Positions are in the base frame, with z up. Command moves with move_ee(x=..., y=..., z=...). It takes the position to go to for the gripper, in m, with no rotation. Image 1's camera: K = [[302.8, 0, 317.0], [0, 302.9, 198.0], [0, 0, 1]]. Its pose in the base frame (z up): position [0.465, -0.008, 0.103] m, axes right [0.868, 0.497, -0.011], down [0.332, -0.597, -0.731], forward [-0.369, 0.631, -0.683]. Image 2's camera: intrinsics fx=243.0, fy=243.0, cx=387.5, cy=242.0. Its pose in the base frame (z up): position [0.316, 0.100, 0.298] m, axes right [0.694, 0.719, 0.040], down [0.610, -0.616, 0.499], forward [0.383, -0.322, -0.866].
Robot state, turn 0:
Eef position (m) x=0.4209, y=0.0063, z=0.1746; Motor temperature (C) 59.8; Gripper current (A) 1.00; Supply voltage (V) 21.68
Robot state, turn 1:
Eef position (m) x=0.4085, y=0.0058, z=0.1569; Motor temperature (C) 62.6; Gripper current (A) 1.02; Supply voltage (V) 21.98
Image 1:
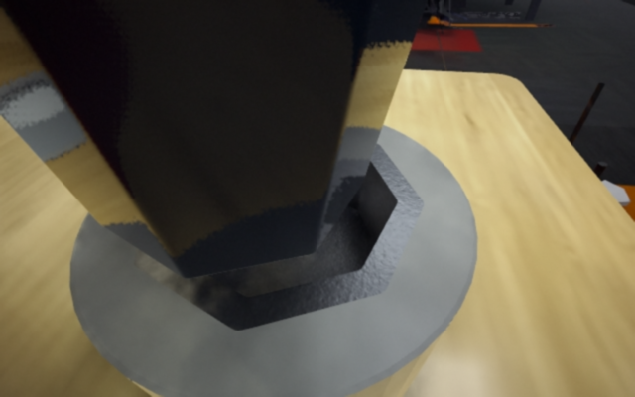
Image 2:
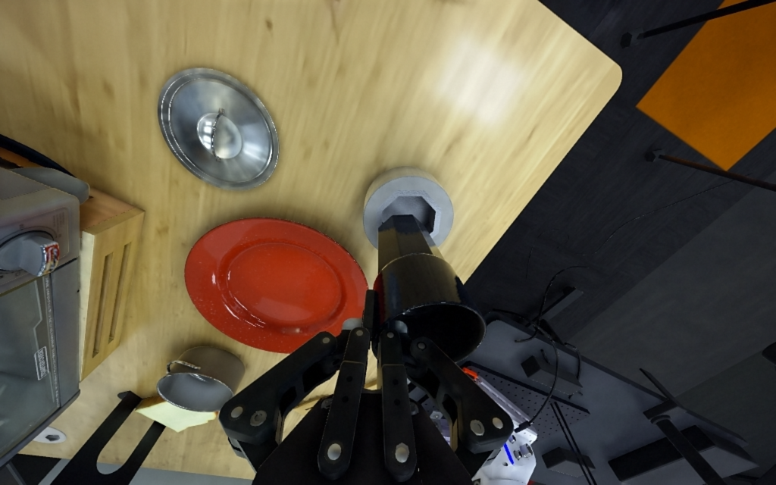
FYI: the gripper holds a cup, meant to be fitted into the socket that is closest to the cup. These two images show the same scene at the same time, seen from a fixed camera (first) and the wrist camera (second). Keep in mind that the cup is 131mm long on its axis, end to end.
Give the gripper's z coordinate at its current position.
0.1569 m
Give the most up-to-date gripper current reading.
1.02 A
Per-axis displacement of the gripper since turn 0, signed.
x=-0.0124, y=-0.0005, z=-0.0177
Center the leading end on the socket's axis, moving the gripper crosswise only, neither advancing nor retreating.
move_ee(x=0.4093, y=0.0185, z=0.1569)
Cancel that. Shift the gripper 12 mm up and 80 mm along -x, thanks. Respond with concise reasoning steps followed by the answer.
Now at x=0.4085, y=0.0058, z=0.1569
Move by x=-0.0800, y=0.0000, z=0.0120
x: 0.4085 - 0.0800 = 0.3285
y: 0.0058 + 0.0000 = 0.0058
z: 0.1569 + 0.0120 = 0.1689
Answer: move_ee(x=0.3285, y=0.0058, z=0.1689)
